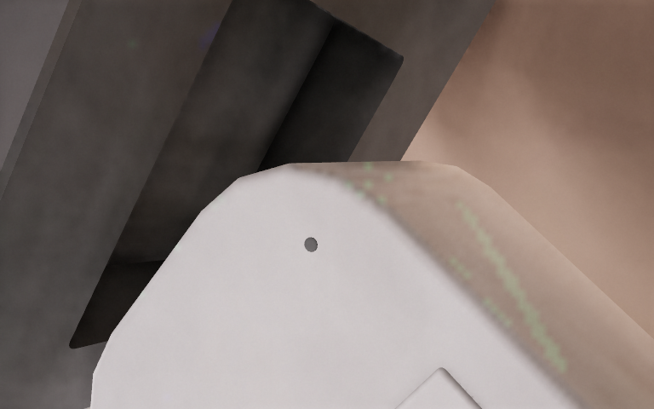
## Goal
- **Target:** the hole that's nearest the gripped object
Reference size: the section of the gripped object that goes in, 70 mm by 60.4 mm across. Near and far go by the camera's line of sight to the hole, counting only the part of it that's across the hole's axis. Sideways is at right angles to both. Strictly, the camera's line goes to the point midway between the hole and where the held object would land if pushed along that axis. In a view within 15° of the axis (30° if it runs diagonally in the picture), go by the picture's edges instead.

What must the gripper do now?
Swing the gripped object's rear end 9° up in the image and 8° toward the camera, pivoting on its leading end. Roll it 3° clockwise, as seen from its rear end. Move the gripped object 10.8 mm up in the image and 0.9 mm away from the camera. Then guide it straight in.
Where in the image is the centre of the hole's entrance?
(260, 183)
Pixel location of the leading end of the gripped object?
(257, 249)
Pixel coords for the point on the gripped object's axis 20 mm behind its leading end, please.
(324, 325)
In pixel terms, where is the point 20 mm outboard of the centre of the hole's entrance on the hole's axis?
(332, 238)
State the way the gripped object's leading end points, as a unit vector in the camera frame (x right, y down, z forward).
[-0.66, -0.69, 0.28]
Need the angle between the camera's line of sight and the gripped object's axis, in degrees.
72°
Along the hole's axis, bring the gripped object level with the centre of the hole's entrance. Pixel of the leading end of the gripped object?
(225, 222)
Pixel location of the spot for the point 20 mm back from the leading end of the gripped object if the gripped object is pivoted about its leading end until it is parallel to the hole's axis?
(332, 312)
